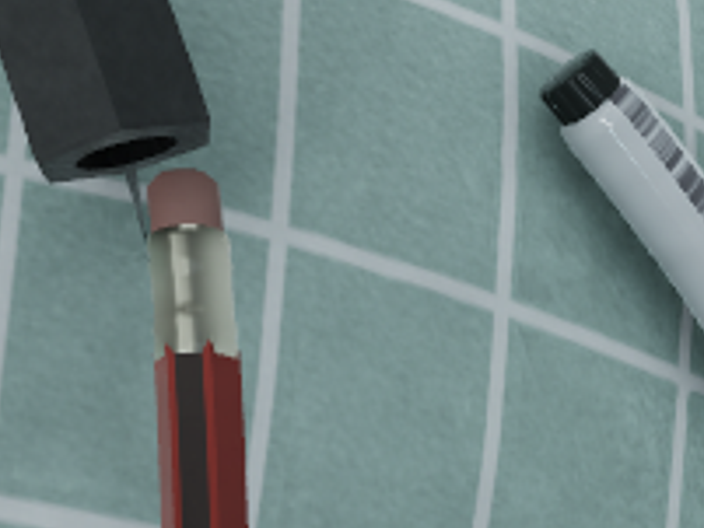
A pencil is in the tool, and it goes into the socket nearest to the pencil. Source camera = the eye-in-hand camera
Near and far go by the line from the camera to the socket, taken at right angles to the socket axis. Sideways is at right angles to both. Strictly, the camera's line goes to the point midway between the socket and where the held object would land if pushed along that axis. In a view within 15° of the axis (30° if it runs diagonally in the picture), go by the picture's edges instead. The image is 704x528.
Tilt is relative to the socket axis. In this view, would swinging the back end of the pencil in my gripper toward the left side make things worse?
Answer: Yes
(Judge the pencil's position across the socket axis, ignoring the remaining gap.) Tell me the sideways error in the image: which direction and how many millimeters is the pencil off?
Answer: Right, 4 mm
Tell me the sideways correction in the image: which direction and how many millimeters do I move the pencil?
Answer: Left, 4 mm
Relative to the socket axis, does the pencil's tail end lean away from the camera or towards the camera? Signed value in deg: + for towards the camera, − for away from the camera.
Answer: 12
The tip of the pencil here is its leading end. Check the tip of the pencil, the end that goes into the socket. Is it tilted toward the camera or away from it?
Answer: Away from it
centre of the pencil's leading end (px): (182, 179)
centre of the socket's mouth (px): (126, 153)
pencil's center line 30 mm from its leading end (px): (203, 493)
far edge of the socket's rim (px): (130, 164)
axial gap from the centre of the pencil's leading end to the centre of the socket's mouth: 4 mm
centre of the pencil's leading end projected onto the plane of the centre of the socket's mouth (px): (170, 143)
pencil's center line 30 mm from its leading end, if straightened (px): (267, 491)
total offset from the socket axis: 4 mm
